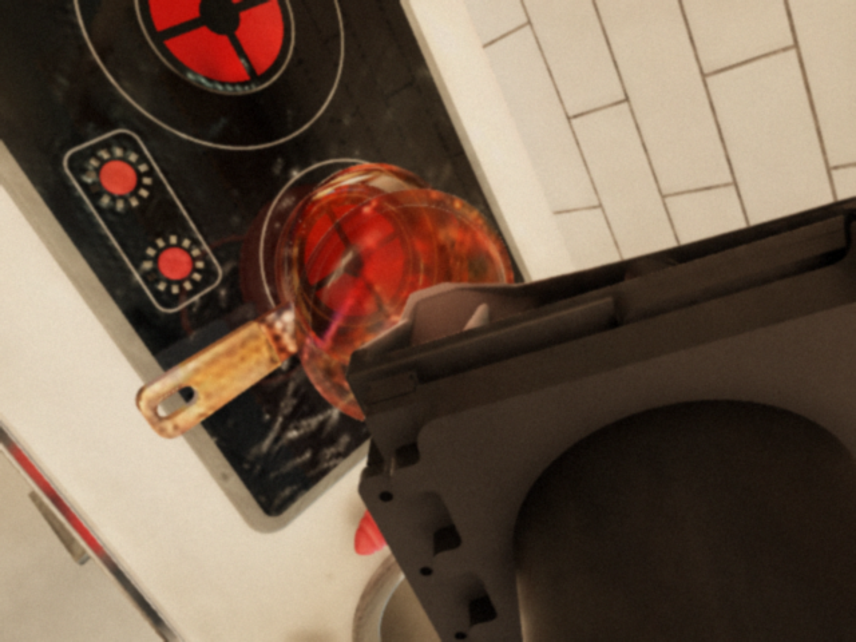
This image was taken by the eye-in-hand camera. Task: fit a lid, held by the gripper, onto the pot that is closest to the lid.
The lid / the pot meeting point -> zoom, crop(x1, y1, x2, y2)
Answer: crop(40, 70, 530, 560)
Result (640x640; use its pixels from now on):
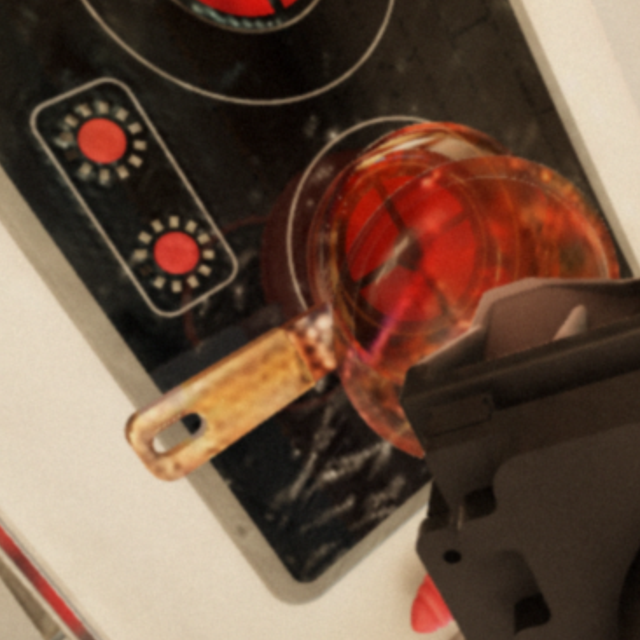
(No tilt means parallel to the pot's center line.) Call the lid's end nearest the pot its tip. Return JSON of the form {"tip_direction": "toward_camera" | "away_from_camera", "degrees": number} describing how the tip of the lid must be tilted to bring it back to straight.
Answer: {"tip_direction": "toward_camera", "degrees": 7.1}
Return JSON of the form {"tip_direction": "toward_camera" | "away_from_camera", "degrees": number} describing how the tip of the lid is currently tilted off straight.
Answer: {"tip_direction": "away_from_camera", "degrees": 7.1}
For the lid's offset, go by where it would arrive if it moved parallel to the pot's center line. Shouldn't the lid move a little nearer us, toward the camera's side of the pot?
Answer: No
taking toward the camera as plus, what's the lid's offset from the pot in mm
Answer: +18.9 mm
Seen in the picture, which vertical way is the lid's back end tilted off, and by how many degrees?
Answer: Down, 13.1°
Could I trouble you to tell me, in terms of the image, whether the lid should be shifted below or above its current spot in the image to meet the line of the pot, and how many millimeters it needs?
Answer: Above, 16.5 mm
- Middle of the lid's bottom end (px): (485, 314)
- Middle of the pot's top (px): (450, 259)
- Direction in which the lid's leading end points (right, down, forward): [-0.46, -0.26, 0.85]
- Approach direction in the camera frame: [-0.57, -0.02, 0.82]
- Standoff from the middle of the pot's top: 48.8 mm
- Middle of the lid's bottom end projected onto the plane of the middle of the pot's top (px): (400, 312)
